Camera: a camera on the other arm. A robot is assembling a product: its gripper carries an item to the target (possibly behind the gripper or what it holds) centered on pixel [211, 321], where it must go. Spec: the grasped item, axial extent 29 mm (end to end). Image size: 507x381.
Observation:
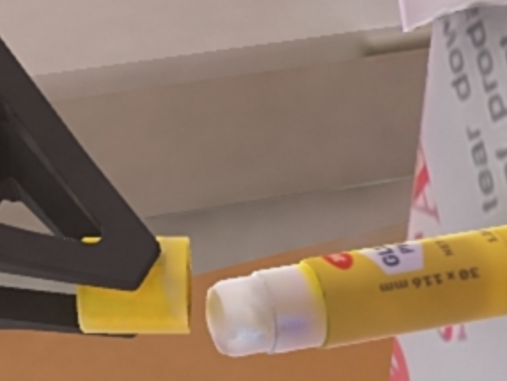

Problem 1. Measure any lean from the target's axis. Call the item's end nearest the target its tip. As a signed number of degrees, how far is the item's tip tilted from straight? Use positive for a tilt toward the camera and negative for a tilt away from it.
+18°
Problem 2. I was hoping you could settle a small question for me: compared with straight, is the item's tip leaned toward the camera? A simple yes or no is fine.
Yes
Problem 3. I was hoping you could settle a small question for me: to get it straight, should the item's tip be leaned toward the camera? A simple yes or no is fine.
No
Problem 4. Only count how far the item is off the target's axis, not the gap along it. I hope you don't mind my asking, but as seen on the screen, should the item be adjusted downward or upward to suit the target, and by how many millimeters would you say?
Downward, 10.6 mm
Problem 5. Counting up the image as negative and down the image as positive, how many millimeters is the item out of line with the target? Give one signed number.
-10.6 mm
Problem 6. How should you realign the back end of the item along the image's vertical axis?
Tilt it down
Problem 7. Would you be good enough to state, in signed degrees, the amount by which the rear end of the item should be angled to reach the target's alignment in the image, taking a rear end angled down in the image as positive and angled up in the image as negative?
+10°
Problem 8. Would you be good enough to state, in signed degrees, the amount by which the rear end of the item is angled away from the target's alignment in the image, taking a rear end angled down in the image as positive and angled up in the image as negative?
-10°
